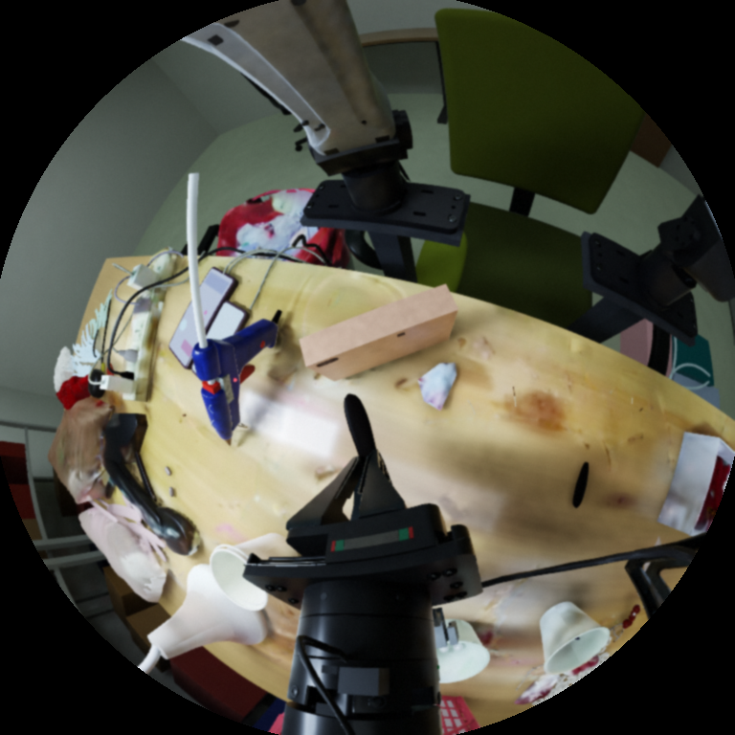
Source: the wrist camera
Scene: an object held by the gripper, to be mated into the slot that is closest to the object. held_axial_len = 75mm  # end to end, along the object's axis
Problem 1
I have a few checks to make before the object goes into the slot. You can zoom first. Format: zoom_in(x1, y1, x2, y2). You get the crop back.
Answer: zoom_in(260, 300, 440, 480)
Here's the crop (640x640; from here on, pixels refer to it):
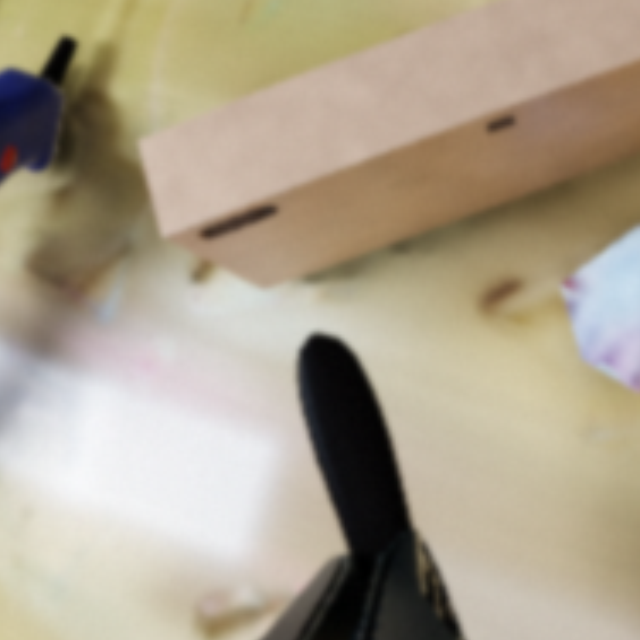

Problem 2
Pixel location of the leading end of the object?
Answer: (316, 333)

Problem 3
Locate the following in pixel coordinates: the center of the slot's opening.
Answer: (238, 222)

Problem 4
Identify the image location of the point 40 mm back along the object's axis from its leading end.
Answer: (374, 522)

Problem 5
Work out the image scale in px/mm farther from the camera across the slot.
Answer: 1.5

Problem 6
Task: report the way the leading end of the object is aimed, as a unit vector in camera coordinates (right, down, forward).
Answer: [-0.29, -0.93, 0.22]

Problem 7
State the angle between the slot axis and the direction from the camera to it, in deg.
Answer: 71°

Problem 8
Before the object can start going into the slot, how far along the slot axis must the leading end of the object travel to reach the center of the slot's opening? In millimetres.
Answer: 27.8 mm

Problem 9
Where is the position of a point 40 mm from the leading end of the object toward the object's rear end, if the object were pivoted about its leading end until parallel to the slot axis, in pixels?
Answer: (377, 521)

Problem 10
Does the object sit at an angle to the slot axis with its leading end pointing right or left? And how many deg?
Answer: right, 1°
